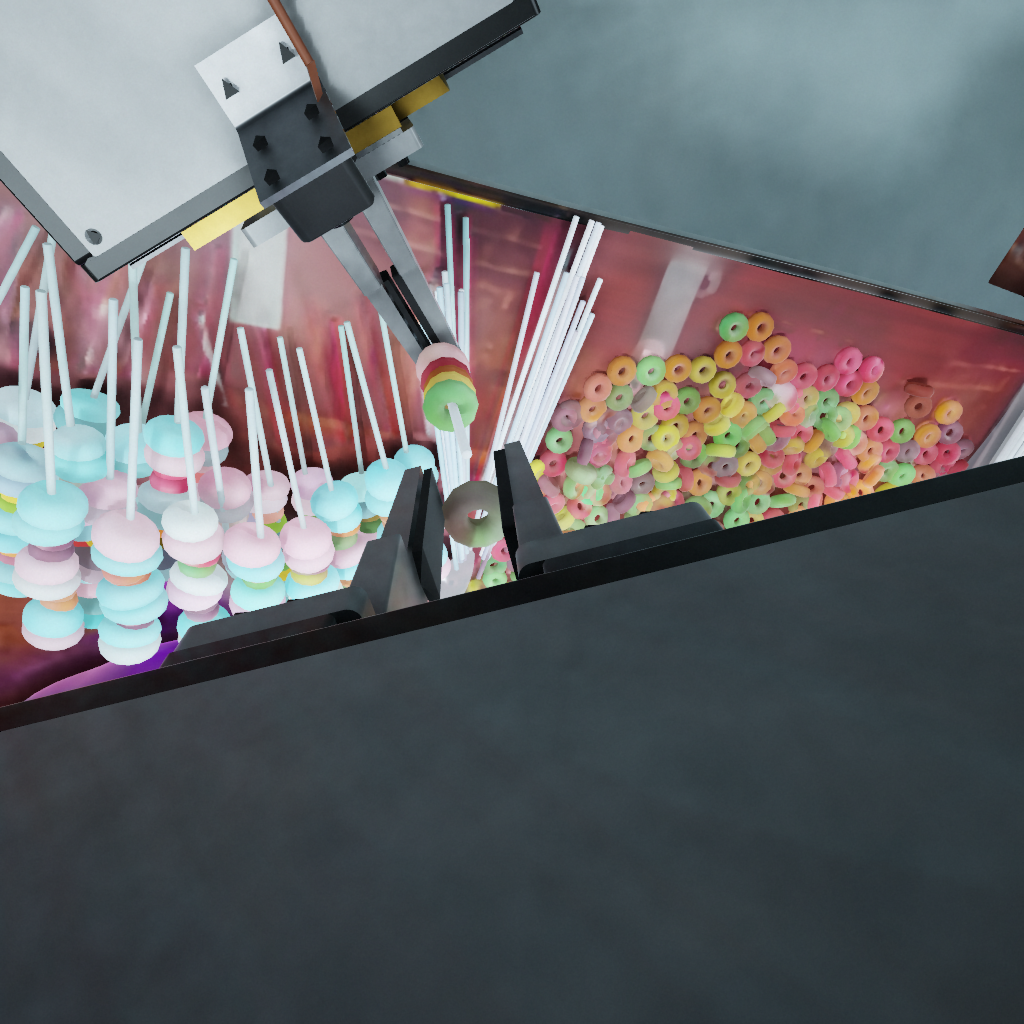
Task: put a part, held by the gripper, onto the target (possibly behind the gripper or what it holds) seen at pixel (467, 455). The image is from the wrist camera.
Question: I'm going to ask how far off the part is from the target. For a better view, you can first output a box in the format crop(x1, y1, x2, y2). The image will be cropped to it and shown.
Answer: crop(410, 420, 540, 550)
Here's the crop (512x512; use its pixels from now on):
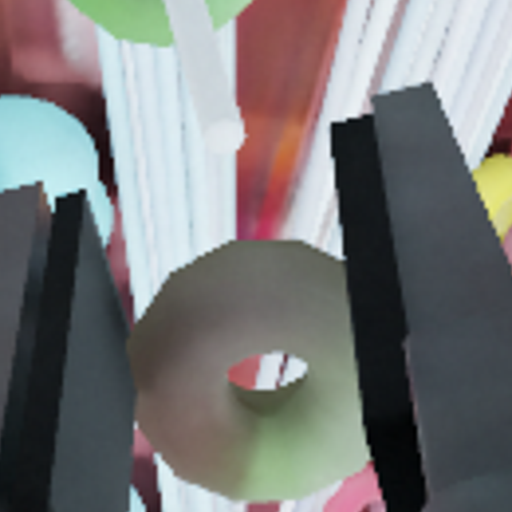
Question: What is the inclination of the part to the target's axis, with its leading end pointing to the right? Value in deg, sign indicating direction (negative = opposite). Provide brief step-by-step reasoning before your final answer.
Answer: Leading end at (262, 339)
10 mm back along its center line: (272, 426)
If it were straight, that would be at (290, 428)
The difference has a component of 16.1 px to the left
At about 16.07 px/mm, that's 16.1 / 16.07 = 1.0 mm
Its tail end leans asin(1.0 / 10) = 6° that way, so its leading end points to the right
Answer: 6
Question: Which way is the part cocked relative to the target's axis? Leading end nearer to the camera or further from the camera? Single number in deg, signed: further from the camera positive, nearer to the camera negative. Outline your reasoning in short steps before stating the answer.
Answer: Leading end at (262, 339)
10 mm back along its center line: (272, 426)
If it were straight, that would be at (290, 428)
The difference has a component of 6.7 px nearer to the camera
At about 12.72 px/mm, that's 6.7 / 12.72 = 0.5 mm
Its tail end leans asin(0.5 / 10) = 3° that way, so its leading end points further from the camera
Answer: 3
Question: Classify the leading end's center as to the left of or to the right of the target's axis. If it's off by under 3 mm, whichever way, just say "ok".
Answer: ok
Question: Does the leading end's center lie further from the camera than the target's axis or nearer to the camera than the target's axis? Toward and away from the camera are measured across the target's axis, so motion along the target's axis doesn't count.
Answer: nearer
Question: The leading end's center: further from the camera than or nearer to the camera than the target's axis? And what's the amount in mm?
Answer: 1.9 mm nearer
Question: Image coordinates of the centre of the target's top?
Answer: (225, 138)
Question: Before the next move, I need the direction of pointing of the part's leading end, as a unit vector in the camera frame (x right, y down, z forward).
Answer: [-0.10, -0.55, 0.83]
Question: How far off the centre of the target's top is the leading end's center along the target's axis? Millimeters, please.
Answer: 28.5 mm
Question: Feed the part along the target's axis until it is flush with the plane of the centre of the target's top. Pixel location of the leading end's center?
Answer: (196, 124)
